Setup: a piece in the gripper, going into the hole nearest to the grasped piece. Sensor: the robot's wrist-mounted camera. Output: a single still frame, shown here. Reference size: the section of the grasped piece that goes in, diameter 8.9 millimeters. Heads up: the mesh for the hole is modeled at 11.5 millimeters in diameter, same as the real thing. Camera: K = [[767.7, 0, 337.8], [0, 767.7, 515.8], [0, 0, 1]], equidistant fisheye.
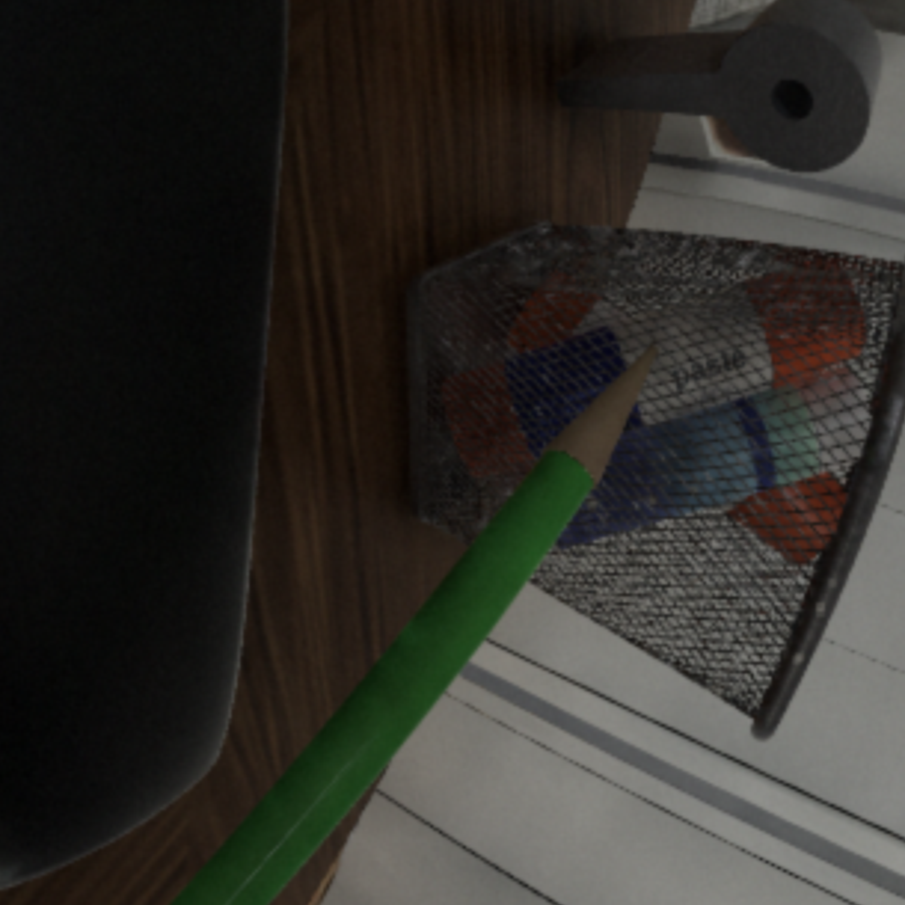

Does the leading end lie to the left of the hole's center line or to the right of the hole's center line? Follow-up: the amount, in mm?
Right, 1 mm
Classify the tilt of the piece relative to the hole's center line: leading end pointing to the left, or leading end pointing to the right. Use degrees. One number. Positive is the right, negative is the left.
3
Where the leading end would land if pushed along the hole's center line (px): (793, 110)
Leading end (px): (654, 348)
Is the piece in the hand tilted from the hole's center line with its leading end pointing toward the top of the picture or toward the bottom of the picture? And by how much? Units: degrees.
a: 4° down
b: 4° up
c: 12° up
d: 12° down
c
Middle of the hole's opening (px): (791, 100)
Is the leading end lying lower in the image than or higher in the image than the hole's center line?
Lower
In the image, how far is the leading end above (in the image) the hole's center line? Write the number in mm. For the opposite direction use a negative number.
-2
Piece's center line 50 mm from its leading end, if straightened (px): (487, 597)
